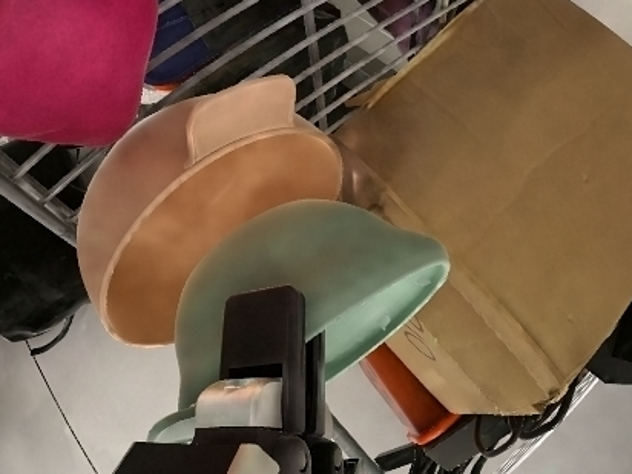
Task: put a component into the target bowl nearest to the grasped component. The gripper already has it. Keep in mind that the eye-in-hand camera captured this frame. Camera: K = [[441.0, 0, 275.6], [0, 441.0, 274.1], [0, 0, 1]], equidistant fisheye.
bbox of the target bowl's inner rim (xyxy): [106, 134, 339, 343]
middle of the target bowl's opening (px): [234, 252]
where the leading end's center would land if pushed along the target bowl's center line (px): [251, 252]
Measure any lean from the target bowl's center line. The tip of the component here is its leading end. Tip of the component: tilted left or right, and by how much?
Right by 5.5°
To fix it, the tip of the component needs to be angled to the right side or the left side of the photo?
It needs to be angled to the left side.
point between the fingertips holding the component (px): [277, 304]
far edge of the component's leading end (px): [280, 287]
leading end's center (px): [261, 263]
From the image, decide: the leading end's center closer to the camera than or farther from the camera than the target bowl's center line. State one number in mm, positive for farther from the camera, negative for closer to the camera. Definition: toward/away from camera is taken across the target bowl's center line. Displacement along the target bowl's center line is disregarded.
+11.4
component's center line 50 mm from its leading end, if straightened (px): [338, 352]
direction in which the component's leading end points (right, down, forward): [-0.54, -0.76, 0.36]
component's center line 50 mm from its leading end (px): [328, 359]
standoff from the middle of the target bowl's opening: 6.7 mm
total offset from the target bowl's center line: 12.6 mm
